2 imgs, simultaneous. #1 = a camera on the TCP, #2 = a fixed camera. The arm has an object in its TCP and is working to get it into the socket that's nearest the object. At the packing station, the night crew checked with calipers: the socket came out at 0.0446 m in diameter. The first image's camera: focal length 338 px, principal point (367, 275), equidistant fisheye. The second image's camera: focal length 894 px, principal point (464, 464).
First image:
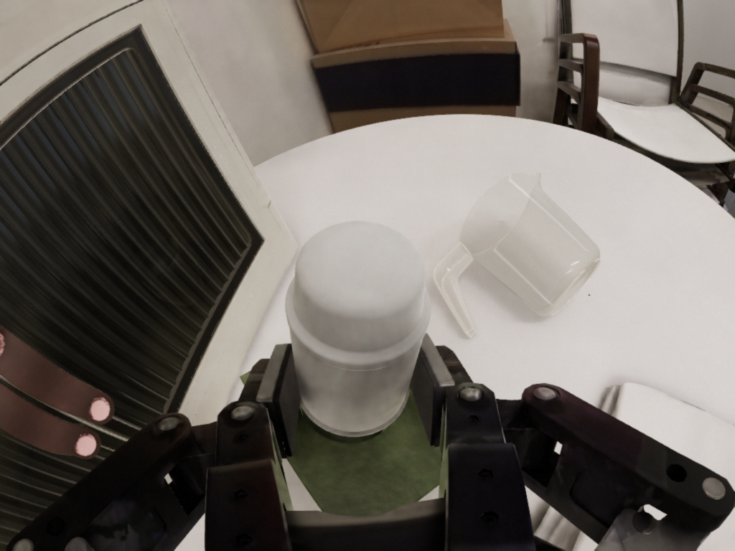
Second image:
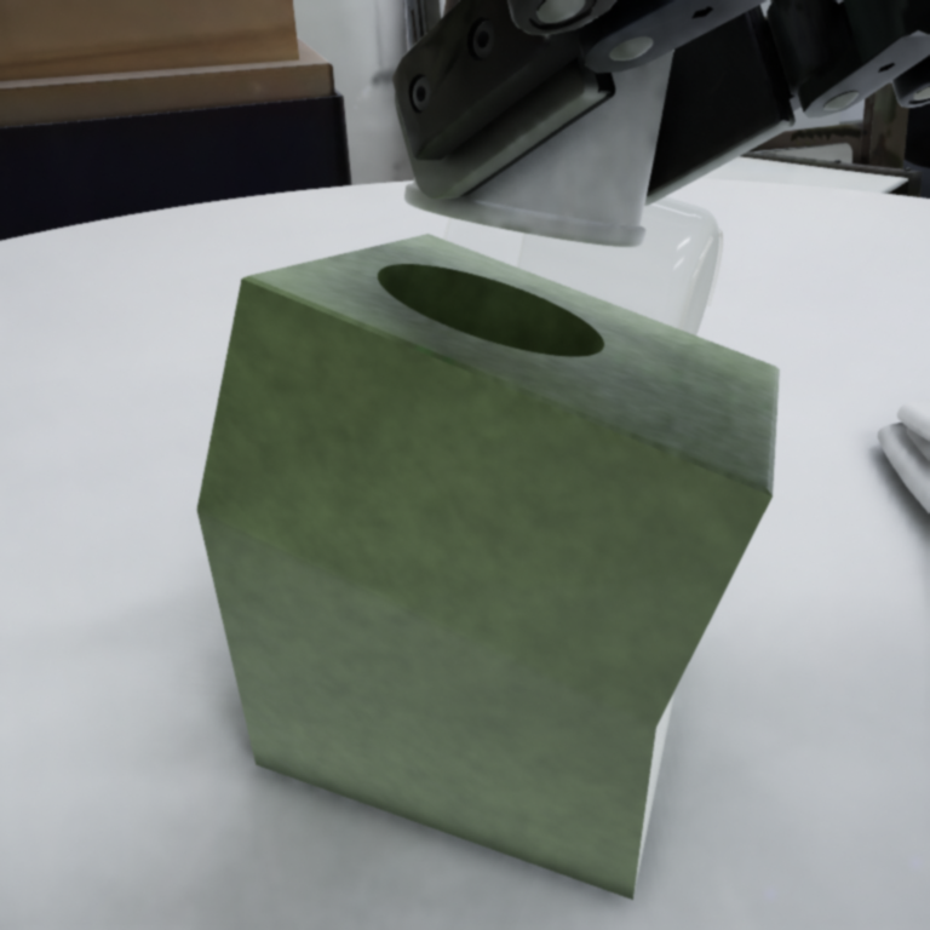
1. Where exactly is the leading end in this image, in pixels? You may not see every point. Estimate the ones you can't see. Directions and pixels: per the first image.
(352, 383)

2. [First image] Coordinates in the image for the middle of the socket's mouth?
(348, 392)

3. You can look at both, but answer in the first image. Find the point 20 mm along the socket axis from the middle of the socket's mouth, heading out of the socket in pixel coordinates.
(351, 379)

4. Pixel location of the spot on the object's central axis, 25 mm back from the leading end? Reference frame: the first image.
(355, 353)

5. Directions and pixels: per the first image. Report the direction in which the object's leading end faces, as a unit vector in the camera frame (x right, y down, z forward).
[-0.08, 0.66, 0.75]

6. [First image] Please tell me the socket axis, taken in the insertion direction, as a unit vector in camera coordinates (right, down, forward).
[-0.10, 0.55, 0.83]

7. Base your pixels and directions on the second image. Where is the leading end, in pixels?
(521, 226)

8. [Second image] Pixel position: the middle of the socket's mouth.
(492, 307)

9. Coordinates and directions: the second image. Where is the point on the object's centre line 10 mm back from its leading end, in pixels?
(533, 169)

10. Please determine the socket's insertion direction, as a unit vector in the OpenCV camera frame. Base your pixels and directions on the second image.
[-0.29, 0.87, 0.41]

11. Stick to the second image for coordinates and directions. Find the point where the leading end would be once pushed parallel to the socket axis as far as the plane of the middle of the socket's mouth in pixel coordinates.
(495, 308)

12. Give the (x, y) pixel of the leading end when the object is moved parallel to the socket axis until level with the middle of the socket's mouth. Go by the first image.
(350, 393)

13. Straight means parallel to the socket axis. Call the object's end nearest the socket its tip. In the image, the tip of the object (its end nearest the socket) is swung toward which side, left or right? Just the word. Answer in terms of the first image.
right

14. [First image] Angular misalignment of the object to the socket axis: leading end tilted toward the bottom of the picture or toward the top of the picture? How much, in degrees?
8° down

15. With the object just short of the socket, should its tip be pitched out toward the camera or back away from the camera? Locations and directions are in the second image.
Back away from the camera

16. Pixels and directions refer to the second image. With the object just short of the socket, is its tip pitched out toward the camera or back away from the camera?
Out toward the camera
